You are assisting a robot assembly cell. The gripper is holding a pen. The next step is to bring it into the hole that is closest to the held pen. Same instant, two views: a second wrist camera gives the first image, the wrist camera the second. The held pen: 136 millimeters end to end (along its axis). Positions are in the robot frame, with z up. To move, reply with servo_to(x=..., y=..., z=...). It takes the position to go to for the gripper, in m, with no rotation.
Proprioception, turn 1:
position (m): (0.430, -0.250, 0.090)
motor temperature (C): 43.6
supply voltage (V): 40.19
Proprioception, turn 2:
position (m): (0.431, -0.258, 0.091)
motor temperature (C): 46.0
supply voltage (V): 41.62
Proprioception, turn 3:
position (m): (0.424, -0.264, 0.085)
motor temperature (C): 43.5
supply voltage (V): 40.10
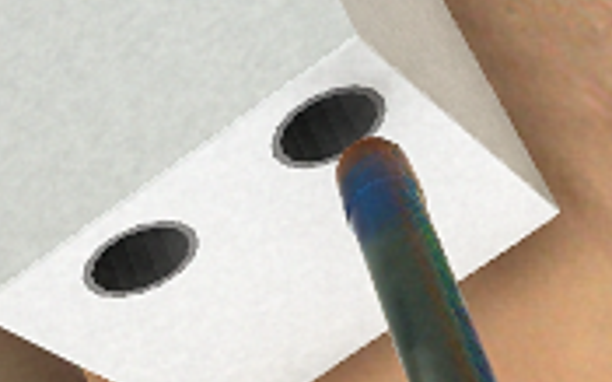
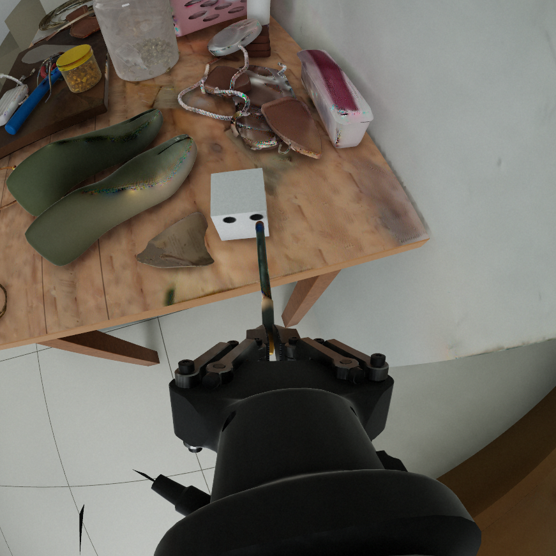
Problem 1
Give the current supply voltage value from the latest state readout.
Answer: 40.10 V
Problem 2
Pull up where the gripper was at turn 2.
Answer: (0.431, -0.258, 0.091)
